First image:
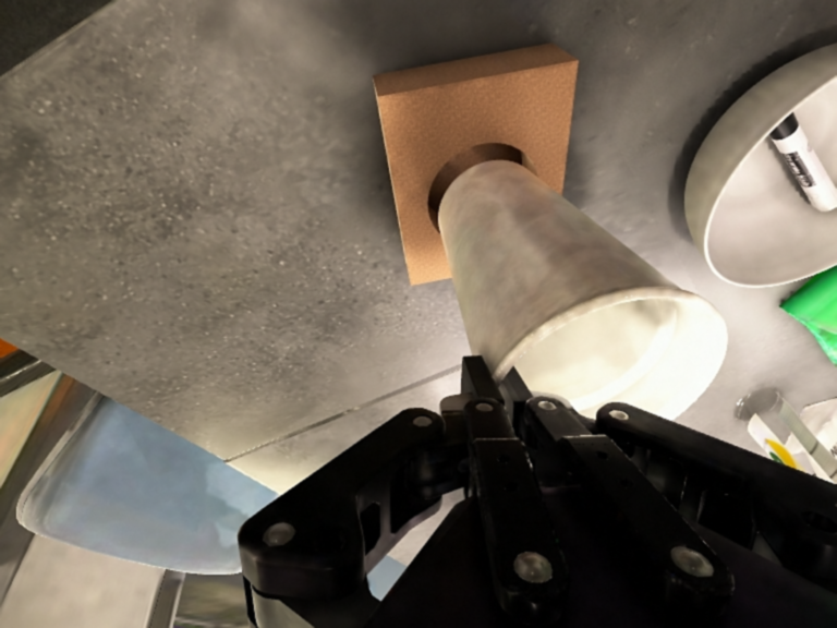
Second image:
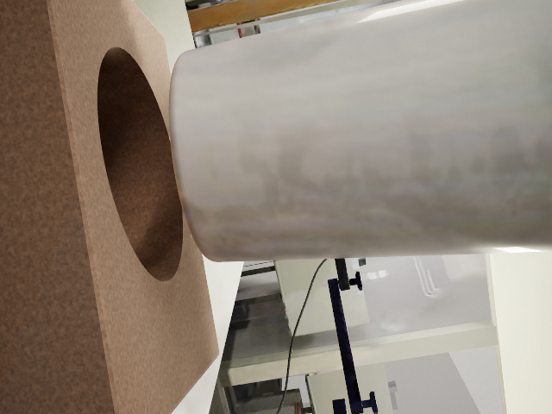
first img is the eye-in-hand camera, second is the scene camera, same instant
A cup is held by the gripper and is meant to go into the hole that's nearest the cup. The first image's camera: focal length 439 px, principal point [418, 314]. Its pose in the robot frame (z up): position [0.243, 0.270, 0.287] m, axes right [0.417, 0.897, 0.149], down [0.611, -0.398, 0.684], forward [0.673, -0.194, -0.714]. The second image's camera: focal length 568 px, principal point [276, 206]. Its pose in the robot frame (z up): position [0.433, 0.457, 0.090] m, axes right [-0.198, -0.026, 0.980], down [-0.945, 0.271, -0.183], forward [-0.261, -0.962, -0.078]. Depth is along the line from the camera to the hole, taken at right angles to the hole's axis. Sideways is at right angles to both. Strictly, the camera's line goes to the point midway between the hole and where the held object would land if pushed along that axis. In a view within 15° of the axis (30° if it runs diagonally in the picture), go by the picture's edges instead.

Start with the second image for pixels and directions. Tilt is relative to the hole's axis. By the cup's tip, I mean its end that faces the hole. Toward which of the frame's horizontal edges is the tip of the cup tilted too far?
Toward the top edge
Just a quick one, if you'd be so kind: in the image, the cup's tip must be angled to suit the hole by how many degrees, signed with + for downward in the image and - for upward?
+4°
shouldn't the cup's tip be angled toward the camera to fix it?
yes
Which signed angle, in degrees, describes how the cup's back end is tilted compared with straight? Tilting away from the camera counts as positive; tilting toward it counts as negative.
-2°
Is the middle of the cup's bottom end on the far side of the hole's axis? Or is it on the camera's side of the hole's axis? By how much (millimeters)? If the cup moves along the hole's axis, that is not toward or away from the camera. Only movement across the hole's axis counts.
far side, 0.6 mm
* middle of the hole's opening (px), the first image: [483, 198]
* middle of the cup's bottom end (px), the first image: [488, 211]
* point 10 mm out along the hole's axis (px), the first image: [487, 206]
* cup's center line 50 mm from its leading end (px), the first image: [515, 253]
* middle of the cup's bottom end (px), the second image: [198, 158]
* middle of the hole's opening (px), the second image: [147, 165]
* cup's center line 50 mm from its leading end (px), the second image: [358, 138]
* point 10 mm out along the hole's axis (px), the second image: [178, 159]
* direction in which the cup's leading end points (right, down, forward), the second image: [-0.99, 0.12, 0.11]
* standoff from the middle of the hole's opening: 16.3 mm
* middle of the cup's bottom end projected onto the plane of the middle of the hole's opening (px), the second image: [148, 168]
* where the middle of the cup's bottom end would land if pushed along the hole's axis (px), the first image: [482, 198]
